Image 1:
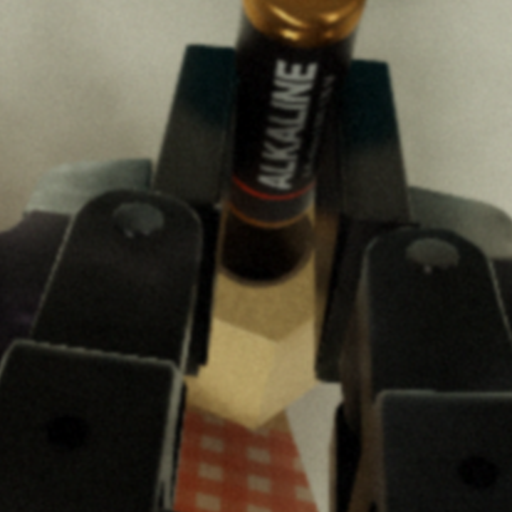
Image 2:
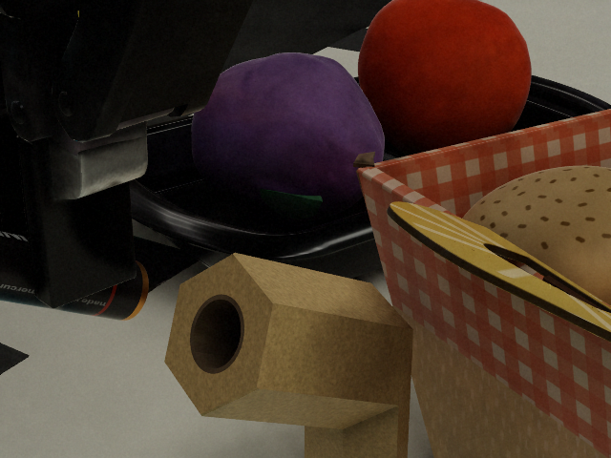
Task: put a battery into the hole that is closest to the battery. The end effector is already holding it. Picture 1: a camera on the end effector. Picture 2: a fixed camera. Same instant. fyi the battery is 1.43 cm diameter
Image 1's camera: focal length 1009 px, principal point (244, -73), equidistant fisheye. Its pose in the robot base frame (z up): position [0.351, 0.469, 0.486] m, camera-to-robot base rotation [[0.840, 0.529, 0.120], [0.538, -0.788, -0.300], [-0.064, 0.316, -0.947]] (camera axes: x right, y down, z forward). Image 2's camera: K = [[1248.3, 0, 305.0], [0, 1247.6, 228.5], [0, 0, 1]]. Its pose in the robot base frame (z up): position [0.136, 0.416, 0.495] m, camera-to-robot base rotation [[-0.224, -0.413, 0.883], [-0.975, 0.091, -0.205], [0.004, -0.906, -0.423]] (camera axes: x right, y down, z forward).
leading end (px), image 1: (268, 187)
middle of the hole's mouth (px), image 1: (259, 236)
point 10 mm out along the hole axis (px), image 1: (263, 210)
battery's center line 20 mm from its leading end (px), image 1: (282, 113)
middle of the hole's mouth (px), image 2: (216, 333)
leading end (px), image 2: (131, 290)
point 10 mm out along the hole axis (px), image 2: (186, 329)
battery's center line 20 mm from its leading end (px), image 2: (59, 277)
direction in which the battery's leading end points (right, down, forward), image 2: [0.68, 0.19, 0.71]
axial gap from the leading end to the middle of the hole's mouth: 30.1 mm
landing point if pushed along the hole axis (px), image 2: (226, 308)
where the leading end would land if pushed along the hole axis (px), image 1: (254, 272)
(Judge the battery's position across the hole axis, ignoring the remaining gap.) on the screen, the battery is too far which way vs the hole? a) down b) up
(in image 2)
b
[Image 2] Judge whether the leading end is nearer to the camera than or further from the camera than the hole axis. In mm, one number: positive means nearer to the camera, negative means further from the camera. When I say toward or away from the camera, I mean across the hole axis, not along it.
2.0
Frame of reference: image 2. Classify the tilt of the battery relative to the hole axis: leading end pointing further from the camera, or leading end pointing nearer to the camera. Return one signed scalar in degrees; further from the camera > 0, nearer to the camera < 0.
0
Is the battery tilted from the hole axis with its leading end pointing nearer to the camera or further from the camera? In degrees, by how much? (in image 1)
0°
